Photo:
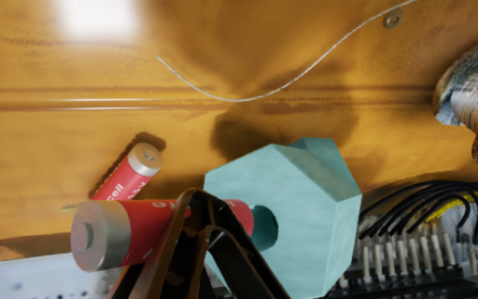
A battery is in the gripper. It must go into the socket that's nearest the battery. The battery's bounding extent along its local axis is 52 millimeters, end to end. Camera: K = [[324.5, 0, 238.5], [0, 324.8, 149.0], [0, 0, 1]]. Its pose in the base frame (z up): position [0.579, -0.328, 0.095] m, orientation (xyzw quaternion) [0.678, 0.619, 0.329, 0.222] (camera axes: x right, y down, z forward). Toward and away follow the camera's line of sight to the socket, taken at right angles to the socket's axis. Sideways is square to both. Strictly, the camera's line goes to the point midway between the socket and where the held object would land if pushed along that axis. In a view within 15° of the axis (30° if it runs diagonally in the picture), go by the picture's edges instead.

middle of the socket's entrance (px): [257, 227]
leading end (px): [237, 221]
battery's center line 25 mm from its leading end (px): [180, 226]
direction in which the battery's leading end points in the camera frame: [0.60, 0.12, 0.79]
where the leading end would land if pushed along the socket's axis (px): [254, 216]
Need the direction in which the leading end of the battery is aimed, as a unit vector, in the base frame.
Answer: [0.66, 0.66, -0.35]
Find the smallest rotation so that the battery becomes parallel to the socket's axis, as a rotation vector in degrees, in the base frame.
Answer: [-6, 4, -4]
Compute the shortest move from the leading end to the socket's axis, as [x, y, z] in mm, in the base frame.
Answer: [1.9, 0.5, 3.4]
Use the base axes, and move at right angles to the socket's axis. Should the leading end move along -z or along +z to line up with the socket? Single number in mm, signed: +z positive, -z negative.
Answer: 3.4
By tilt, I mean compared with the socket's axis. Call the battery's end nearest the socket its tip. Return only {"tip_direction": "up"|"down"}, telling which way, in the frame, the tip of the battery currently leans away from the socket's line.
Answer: {"tip_direction": "down"}
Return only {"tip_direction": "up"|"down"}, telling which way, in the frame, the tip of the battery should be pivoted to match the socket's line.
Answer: {"tip_direction": "up"}
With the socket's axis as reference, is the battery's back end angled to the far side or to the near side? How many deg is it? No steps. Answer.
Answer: 6° to the far side
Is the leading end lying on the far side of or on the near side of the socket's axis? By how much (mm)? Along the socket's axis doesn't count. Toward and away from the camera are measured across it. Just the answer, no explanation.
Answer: 0.0 mm
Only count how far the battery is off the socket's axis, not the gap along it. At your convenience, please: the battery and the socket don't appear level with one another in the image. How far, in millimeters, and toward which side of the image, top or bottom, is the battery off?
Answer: Toward the top, 3.9 mm
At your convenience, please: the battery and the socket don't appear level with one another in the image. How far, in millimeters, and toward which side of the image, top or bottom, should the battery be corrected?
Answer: Toward the bottom, 3.9 mm
